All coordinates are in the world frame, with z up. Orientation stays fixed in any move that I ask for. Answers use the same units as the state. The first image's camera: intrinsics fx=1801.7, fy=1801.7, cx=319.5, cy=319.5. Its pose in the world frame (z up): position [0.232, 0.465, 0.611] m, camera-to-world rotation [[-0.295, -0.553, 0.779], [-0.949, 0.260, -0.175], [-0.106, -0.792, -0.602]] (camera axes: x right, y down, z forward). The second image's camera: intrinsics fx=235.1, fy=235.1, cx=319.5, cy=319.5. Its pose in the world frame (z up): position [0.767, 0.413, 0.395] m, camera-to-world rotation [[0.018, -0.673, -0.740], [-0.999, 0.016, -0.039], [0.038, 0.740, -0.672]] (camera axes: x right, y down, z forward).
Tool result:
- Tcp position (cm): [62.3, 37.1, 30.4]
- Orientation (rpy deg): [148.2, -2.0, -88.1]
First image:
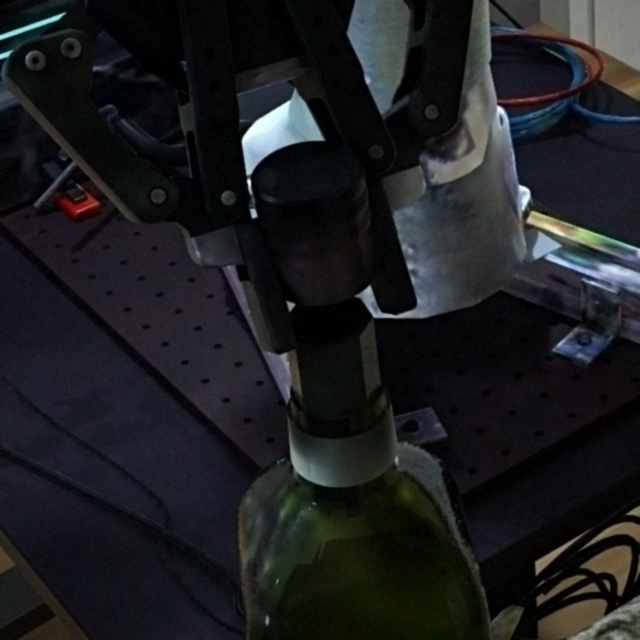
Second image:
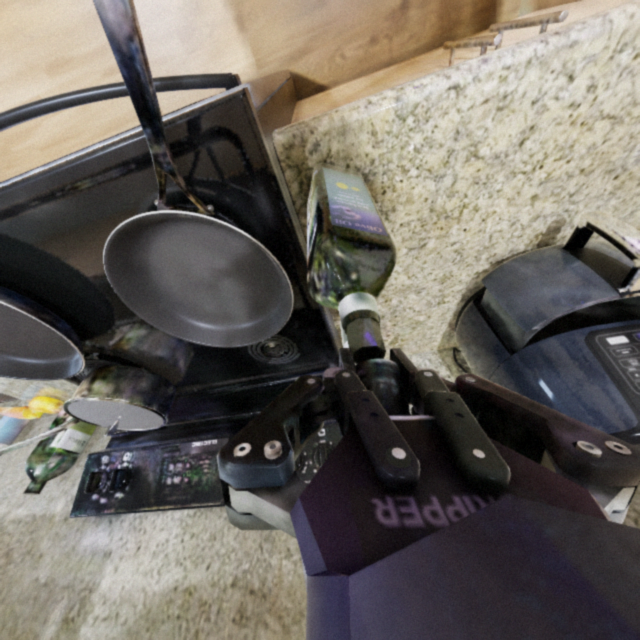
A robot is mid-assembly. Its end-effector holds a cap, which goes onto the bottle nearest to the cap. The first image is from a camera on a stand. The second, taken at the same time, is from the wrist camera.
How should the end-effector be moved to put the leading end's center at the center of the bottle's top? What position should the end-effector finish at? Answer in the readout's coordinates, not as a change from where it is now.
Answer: [62.0, 37.2, 29.0]
